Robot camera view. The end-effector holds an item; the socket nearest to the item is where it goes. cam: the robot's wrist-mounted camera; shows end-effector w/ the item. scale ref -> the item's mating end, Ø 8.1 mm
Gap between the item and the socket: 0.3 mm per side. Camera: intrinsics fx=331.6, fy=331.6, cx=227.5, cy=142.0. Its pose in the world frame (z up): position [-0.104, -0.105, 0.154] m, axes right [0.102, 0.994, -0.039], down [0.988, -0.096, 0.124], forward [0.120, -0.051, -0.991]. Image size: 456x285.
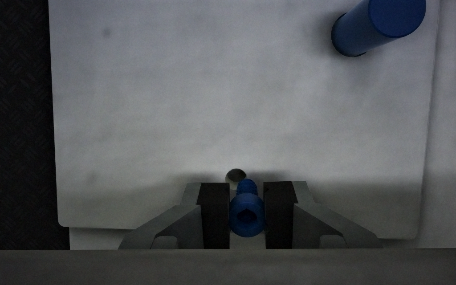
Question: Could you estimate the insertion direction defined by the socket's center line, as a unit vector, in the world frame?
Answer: [0.00, 0.00, -1.00]
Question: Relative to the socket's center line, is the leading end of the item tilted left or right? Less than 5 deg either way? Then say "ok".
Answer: ok
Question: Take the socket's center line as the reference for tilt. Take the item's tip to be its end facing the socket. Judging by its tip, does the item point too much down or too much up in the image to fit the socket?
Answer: up
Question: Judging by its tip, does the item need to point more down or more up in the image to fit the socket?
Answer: down
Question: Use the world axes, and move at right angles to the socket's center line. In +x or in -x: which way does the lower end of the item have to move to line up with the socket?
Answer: -x
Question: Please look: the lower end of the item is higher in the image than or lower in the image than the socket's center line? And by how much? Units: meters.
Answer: Lower, 0.0028 m
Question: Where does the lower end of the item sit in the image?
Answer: [247, 188]
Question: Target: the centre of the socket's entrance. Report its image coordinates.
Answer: [236, 179]
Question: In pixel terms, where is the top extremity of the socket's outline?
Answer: [236, 168]
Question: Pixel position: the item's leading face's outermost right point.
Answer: [257, 188]
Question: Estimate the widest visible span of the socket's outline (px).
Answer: 22 px
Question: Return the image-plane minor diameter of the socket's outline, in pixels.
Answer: 21 px
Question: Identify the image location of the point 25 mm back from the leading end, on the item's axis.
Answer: [246, 216]
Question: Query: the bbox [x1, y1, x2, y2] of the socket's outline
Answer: [225, 168, 247, 189]
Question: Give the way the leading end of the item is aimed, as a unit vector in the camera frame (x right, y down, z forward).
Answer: [0.06, -0.23, 0.97]
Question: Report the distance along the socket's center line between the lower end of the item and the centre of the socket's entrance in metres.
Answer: Can't tell exactly when looking along the axis: roughly 0.0000 to 0.0090 m. A side view would settle it.
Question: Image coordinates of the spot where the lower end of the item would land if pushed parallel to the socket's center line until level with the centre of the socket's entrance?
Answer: [246, 186]
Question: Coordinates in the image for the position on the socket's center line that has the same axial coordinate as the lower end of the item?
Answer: [236, 181]
